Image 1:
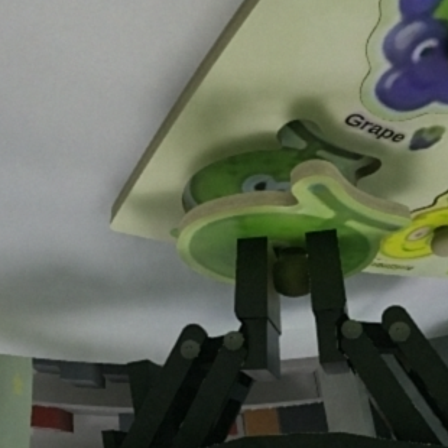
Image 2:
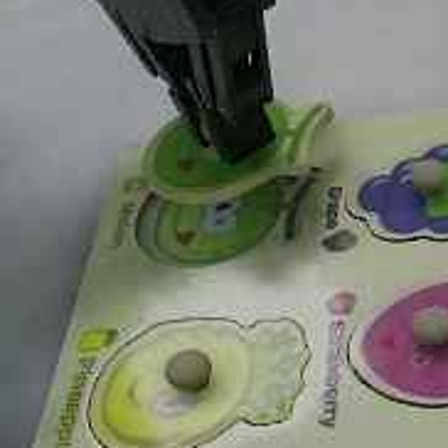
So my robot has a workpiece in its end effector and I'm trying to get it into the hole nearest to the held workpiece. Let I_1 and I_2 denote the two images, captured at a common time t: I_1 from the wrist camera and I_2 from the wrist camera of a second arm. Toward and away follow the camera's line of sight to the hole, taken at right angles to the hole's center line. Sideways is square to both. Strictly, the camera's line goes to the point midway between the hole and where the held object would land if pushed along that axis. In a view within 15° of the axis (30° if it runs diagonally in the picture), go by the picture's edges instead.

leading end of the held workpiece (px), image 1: (290, 232)
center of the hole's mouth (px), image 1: (281, 191)
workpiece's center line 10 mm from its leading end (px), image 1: (292, 268)
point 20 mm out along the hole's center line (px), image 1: (290, 252)
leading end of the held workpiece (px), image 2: (244, 146)
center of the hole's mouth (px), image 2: (231, 205)
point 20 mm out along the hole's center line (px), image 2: (211, 162)
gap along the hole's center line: 19.9 mm
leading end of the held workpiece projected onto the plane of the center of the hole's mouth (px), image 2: (262, 189)
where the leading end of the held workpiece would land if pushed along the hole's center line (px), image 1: (281, 169)
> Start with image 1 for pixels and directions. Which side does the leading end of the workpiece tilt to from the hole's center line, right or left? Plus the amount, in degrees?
5 deg right
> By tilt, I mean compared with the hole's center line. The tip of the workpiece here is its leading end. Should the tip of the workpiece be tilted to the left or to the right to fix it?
The tip should be tilted to the left.
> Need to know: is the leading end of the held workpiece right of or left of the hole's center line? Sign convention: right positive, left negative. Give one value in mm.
+1.0
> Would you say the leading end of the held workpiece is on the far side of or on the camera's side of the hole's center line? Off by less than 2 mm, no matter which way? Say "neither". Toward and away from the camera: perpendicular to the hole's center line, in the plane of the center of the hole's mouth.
camera's side
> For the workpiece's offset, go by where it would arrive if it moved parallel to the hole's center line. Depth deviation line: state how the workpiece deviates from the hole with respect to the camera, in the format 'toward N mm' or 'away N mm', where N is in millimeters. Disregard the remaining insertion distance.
toward 11.8 mm
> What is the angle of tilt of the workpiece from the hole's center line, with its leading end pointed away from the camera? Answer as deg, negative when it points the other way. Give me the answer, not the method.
+1
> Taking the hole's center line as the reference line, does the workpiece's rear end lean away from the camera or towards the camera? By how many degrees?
1 deg towards
